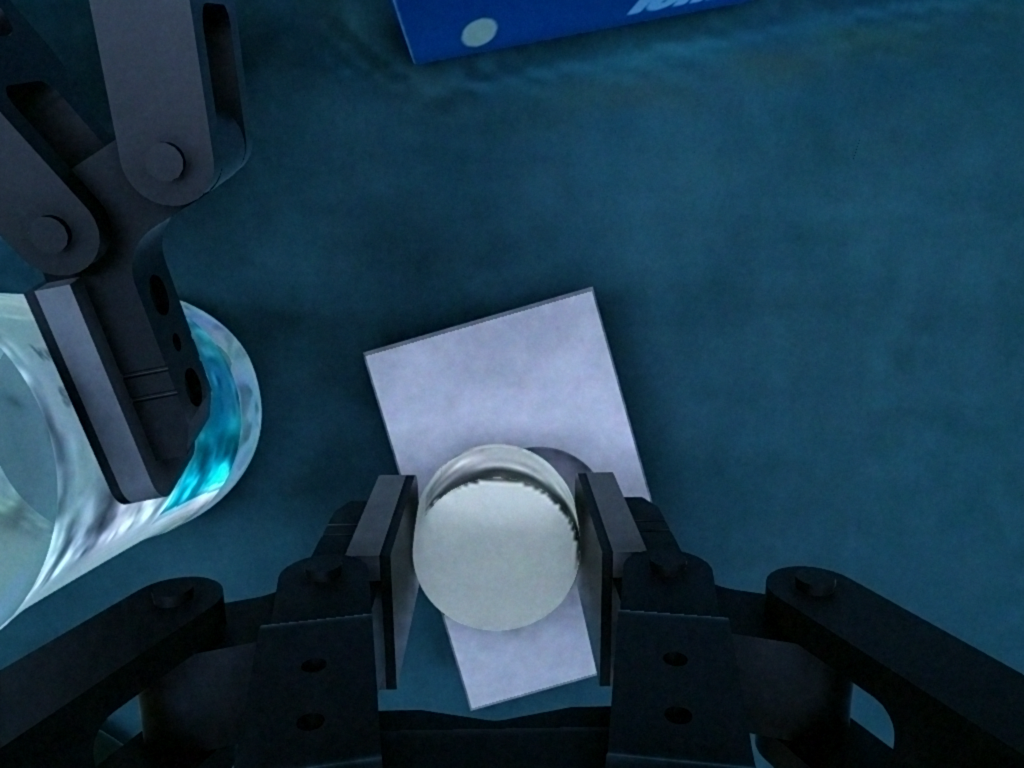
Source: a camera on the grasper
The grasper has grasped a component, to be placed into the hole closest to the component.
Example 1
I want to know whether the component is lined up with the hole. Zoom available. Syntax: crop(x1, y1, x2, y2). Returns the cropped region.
crop(370, 320, 750, 700)
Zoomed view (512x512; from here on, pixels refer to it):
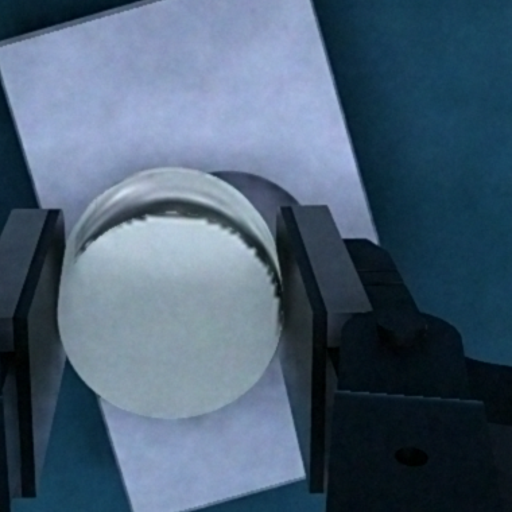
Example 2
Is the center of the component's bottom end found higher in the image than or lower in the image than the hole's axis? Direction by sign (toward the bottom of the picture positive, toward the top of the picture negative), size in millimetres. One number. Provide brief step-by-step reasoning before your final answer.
Leading end at [170, 263], hole at [227, 265]
Gap along the axis ≈ 29.9 mm
Pushed straight in, it lands at [171, 222]
Its miss has a component of 42.8 px toward the top of the picture
Scale that way ≈ 5.65 px/mm
Offset = 42.8 / 5.65 = 7.6 mm
Answer: -7.6
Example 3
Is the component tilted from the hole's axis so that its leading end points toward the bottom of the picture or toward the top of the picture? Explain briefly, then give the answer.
Leading end at [170, 263]
10 mm back along its center line: [170, 291]
If it were straight, that would be at [169, 280]
The difference has a component of 10.5 px toward the bottom of the picture
At about 7.1 px/mm, that's 10.5 / 7.1 = 1.5 mm
Its back end leans asin(1.5 / 10) = 9° that way, so its leading end points toward the top of the picture
Answer: up
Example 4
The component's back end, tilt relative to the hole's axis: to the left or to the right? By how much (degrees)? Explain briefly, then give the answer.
Leading end at [170, 263]
10 mm back along its center line: [170, 291]
If it were straight, that would be at [169, 280]
The difference has a component of 1.0 px to the right
At about 7.23 px/mm, that's 1.0 / 7.23 = 0.1 mm
Its back end leans asin(0.1 / 10) = 1° that way, so its leading end points to the left
Answer: right, 1°
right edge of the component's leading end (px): [272, 262]
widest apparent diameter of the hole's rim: 190 px
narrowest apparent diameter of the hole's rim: 186 px
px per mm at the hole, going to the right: 5.7
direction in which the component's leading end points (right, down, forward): [-0.02, -0.23, 0.97]
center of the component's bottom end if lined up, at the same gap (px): [235, 313]
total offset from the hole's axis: 12.3 mm
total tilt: 9°
